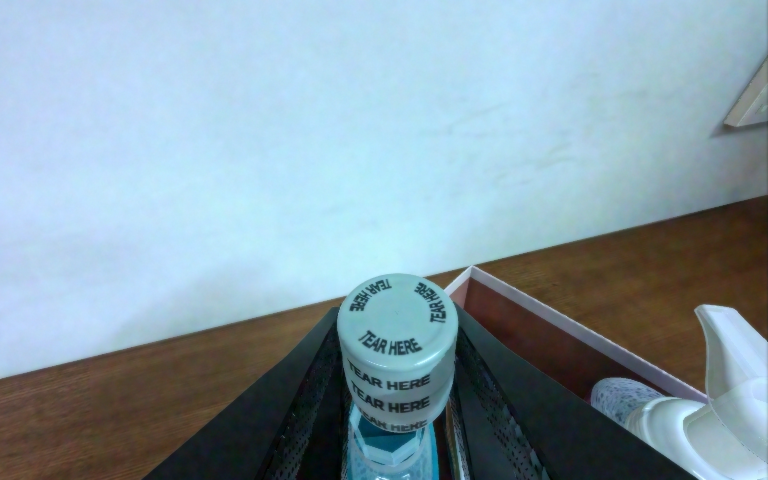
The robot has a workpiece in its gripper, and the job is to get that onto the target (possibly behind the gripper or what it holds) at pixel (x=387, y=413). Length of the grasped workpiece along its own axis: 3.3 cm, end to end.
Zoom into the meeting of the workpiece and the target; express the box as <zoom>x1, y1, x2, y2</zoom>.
<zoom>290, 210, 560, 480</zoom>
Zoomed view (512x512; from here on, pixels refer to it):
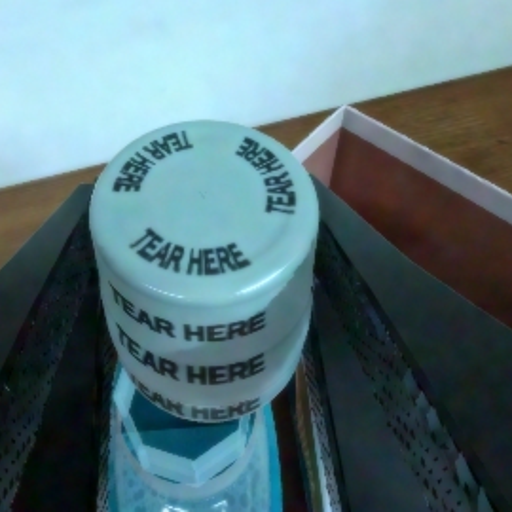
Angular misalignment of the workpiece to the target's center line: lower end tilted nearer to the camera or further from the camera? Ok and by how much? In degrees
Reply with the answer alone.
4° nearer
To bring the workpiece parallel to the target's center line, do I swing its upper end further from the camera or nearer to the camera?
Nearer
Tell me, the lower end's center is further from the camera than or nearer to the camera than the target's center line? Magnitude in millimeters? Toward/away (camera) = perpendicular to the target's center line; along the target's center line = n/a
3.3 mm further
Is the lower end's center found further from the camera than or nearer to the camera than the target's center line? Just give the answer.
Further
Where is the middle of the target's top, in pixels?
(184, 385)
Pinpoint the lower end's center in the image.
(208, 320)
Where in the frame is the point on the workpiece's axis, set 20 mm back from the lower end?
(204, 248)
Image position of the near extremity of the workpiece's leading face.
(218, 425)
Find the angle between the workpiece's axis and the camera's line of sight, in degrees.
28
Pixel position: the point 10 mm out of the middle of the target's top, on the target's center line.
(182, 363)
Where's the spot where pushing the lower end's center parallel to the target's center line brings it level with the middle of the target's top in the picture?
(209, 363)
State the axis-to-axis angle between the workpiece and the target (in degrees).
4
